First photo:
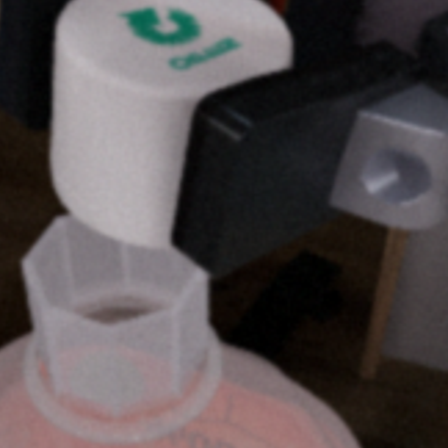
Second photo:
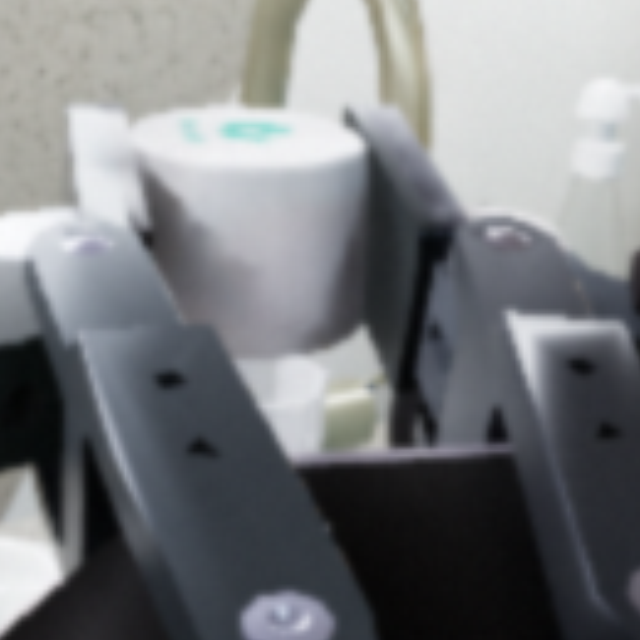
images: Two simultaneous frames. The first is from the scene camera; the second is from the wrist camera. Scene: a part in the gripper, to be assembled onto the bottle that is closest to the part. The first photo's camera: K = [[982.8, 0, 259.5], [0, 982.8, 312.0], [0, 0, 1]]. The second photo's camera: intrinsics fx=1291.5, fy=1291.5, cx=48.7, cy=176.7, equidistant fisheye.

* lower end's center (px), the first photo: [168, 174]
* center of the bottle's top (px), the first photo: [115, 262]
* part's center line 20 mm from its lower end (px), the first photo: [175, 49]
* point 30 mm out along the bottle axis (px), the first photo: [101, 93]
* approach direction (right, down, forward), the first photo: [-0.05, 0.67, 0.74]
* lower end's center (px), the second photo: [238, 309]
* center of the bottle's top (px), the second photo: [233, 374]
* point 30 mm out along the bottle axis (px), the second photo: [246, 162]
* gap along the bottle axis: 1.27 cm
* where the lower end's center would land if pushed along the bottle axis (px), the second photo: [232, 400]
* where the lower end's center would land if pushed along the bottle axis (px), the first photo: [170, 238]
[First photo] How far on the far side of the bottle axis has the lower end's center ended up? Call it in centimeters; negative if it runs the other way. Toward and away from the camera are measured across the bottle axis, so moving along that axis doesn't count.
0.46
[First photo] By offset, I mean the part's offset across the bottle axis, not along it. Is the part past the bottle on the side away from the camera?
Yes
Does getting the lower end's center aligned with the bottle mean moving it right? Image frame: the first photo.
no
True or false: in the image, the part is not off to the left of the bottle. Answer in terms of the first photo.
True
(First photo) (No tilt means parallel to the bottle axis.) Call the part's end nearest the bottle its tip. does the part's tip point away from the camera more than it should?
no
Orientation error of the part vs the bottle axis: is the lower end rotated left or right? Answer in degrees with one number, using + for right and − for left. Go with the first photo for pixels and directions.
-3.5
